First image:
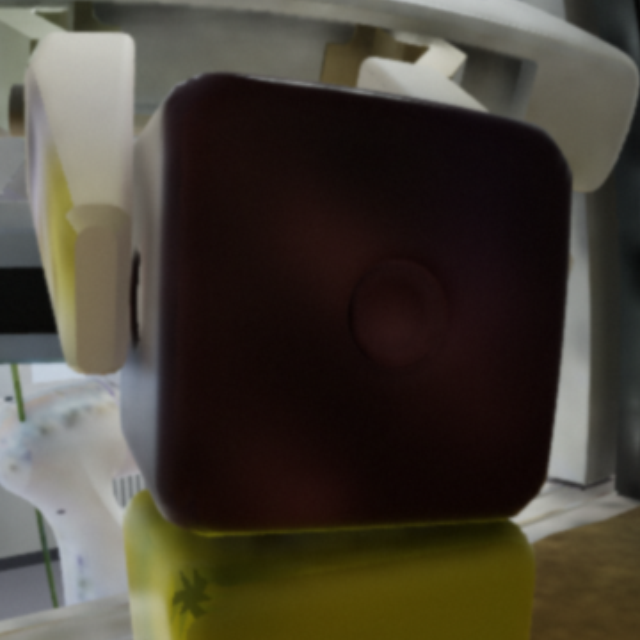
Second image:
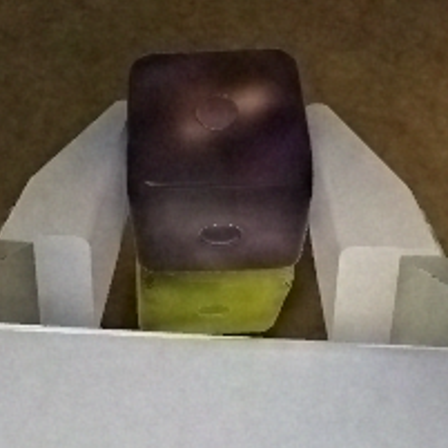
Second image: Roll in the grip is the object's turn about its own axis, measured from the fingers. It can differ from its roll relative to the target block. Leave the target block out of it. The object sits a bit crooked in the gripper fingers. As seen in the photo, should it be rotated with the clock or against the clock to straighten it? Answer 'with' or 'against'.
with
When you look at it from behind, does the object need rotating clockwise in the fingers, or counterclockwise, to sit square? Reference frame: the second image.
clockwise
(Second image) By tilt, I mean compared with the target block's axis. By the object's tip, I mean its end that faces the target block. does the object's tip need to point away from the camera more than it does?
yes
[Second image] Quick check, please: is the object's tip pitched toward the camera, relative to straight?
Yes
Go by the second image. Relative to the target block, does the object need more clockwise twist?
No.
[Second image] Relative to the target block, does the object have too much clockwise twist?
Yes.
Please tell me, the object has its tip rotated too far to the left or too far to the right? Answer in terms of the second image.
Too far to the right.
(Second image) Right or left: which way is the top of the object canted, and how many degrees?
Left, 4 degrees
